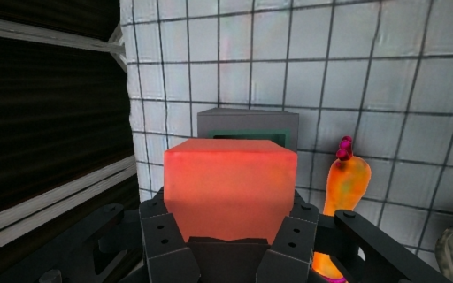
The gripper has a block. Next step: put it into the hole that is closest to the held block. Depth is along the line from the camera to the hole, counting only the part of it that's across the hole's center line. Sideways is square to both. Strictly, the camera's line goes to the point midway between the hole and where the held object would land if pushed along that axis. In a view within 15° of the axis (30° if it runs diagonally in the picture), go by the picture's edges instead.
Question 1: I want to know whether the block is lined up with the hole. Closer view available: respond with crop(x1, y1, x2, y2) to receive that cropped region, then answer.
crop(120, 53, 350, 283)
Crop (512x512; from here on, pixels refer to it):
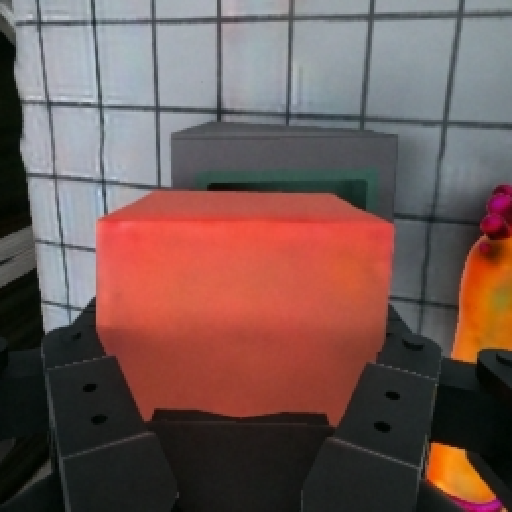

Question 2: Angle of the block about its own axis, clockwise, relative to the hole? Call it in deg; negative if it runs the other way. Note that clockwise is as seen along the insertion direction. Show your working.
Across its leading end, its midline runs from (151, 278) to (330, 282)
Matched to the hole, that would run from (152, 280) to (330, 280)
So it's rolled about 2° clockwise
=> +2

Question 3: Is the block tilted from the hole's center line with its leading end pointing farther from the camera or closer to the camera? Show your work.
Leading end at (241, 280)
50 mm back along its center line: (240, 334)
If it were straight, that would be at (264, 345)
The difference has a component of 20.4 px closer to the camera
At about 3.23 px/mm, that's 20.4 / 3.23 = 6.3 mm
Its rear end leans asin(6.3 / 50) = 7° that way, so its leading end points farther from the camera
=> Farther

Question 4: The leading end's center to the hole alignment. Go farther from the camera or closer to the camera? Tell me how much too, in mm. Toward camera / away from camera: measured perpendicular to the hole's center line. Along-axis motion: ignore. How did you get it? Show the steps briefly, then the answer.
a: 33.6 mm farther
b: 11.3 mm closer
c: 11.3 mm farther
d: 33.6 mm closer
Leading end at (241, 280), hole at (287, 260)
Gap along the axis ≈ 22.6 mm
Pushed straight in, it lands at (234, 261)
Its miss has a component of 24.2 px closer to the camera
Scale that way ≈ 2.15 px/mm
Offset = 24.2 / 2.15 = 11.3 mm
=> c

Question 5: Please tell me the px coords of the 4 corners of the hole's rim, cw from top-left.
(206, 183), (367, 179), (359, 328), (208, 338)
